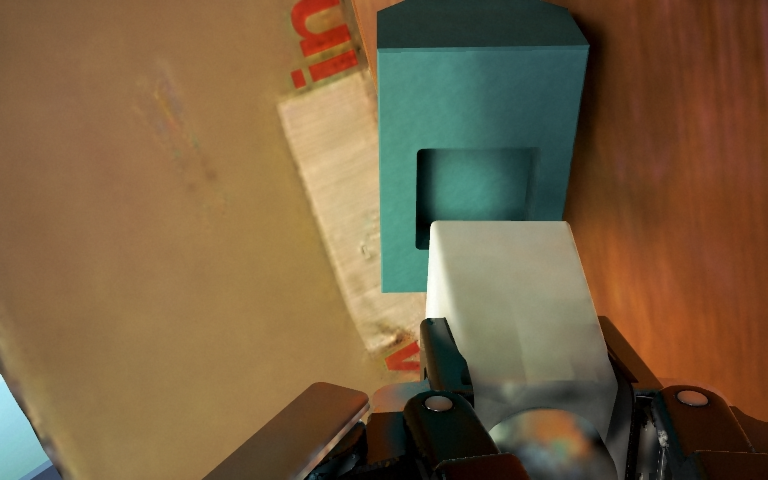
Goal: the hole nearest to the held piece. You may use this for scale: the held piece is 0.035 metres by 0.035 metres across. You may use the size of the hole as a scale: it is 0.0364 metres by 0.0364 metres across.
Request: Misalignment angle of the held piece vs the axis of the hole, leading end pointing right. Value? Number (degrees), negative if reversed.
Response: -1

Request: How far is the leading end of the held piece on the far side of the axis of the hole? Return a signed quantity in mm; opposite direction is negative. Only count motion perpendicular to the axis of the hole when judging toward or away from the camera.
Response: -0.1

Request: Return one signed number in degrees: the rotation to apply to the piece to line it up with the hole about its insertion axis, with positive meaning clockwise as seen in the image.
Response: -2

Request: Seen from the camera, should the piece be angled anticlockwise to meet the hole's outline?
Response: Yes

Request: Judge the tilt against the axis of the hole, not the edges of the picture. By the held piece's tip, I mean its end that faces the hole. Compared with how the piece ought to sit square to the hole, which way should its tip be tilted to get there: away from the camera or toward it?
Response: Toward it

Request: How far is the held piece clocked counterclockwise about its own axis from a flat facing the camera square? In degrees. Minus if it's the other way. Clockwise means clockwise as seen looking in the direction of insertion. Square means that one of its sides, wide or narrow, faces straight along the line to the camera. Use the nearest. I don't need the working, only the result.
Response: -17
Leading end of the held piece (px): (493, 276)
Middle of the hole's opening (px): (476, 200)
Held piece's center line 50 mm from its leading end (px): (528, 413)
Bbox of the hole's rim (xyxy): [415, 146, 542, 249]
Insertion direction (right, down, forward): [-0.01, -0.58, 0.81]
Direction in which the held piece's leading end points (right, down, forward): [-0.02, -0.52, 0.86]
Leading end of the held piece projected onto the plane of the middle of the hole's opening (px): (477, 200)
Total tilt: 5 degrees
